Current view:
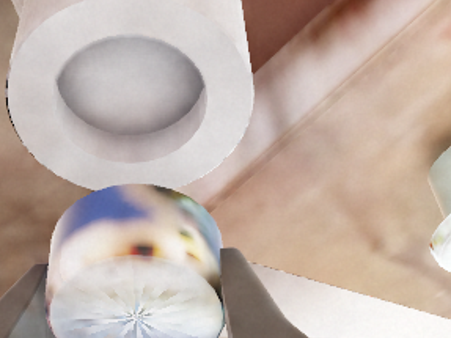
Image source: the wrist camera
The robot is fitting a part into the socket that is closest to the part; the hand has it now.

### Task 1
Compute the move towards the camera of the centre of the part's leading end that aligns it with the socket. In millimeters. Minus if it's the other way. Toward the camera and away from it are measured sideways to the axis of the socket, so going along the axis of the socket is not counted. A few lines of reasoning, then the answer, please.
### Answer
Leading end at (136, 249), socket at (129, 101)
Gap along the axis ≈ 33.3 mm
Pushed straight in, it lands at (139, 135)
Its miss has a component of 33.1 px further from the camera
Scale that way ≈ 4.01 px/mm
Offset = 33.1 / 4.01 = 8.3 mm
Answer: 8.3
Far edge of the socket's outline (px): (127, 163)
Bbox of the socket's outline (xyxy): [51, 35, 206, 162]
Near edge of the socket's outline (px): (130, 34)
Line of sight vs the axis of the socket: 35°
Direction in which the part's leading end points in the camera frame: [0.02, -0.56, 0.83]
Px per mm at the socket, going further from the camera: 4.1
